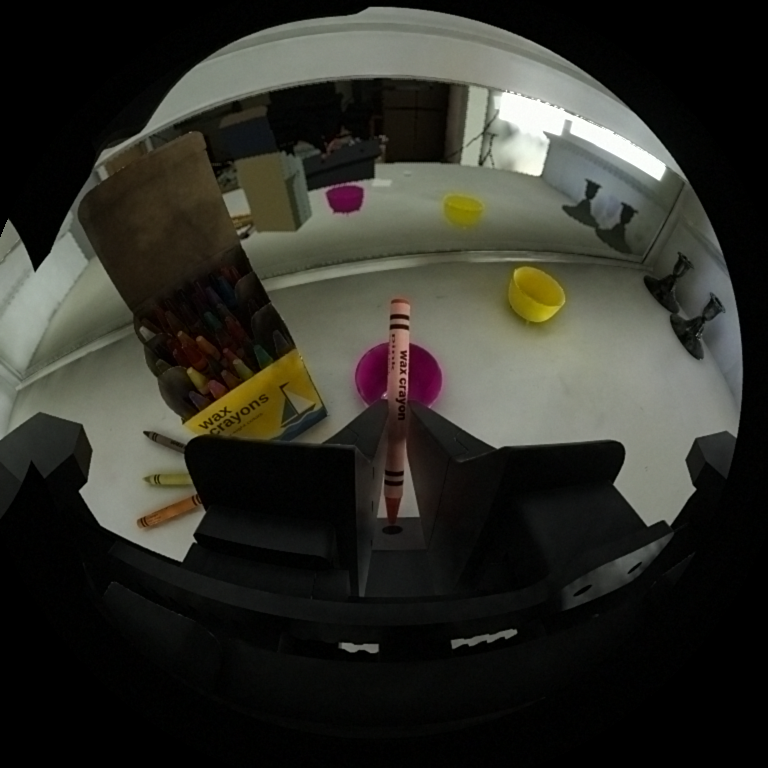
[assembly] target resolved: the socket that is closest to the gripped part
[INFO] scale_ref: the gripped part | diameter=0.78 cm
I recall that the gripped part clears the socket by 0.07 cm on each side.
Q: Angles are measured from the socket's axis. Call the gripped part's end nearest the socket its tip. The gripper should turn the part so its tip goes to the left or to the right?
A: So the tip goes to the right.

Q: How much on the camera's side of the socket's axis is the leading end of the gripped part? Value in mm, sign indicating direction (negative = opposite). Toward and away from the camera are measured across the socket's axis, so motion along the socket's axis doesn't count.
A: 3.8
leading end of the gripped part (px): (391, 523)
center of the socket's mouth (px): (392, 529)
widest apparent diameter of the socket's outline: 21 px
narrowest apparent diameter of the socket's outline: 9 px
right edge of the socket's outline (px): (402, 529)
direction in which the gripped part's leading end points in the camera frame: [-0.04, 1.00, -0.03]
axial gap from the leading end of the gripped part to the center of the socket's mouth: 5.2 mm
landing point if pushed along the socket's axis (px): (392, 533)
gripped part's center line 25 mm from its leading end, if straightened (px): (388, 467)
